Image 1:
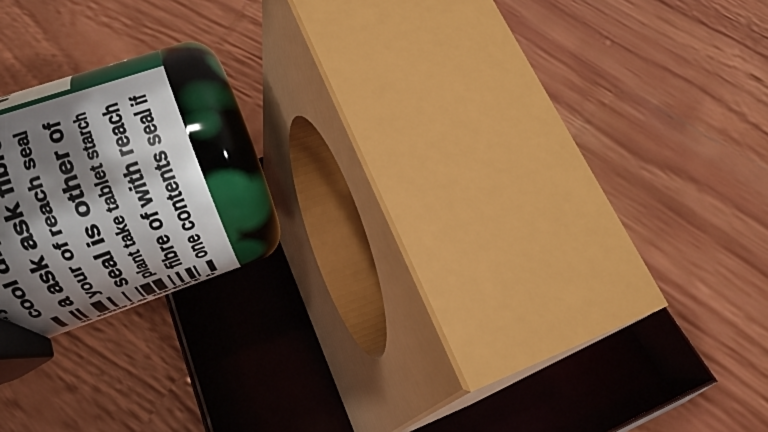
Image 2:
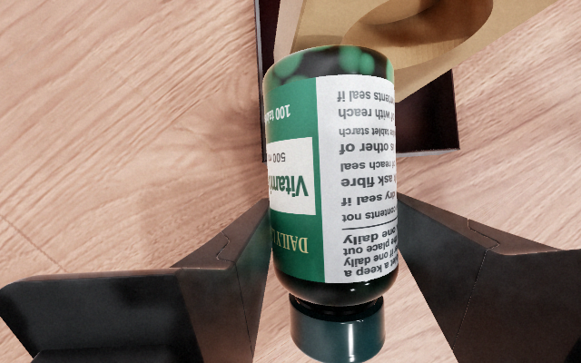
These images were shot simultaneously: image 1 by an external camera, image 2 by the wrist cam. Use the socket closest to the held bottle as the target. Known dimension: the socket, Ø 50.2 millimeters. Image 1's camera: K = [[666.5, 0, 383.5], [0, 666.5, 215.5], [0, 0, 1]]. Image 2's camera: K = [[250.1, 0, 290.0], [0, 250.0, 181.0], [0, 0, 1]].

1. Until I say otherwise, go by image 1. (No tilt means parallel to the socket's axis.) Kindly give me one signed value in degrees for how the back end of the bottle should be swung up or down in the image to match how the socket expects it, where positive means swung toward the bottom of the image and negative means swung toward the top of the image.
-2°
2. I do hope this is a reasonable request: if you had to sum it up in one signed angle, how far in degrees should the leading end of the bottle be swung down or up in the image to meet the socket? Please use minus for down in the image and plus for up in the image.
-2°
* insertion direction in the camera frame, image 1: [0.91, -0.30, 0.29]
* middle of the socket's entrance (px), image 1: (333, 238)
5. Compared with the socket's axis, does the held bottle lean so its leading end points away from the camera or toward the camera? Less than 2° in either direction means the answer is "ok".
toward
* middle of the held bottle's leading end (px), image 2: (325, 69)
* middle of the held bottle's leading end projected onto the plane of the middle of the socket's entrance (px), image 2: (323, 50)
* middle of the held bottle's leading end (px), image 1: (249, 145)
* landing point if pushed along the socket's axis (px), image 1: (280, 136)
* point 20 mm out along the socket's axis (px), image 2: (412, 91)
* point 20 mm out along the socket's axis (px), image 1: (235, 271)
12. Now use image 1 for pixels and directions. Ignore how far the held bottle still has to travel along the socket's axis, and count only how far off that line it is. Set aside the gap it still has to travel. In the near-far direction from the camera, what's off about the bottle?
It's too far from the camera.
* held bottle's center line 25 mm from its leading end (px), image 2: (327, 133)
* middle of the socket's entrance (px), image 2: (407, 38)
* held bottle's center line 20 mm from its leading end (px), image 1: (160, 174)
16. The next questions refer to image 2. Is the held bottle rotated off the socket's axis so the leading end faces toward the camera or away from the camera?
toward
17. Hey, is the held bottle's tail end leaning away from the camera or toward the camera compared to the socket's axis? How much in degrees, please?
away, 5°
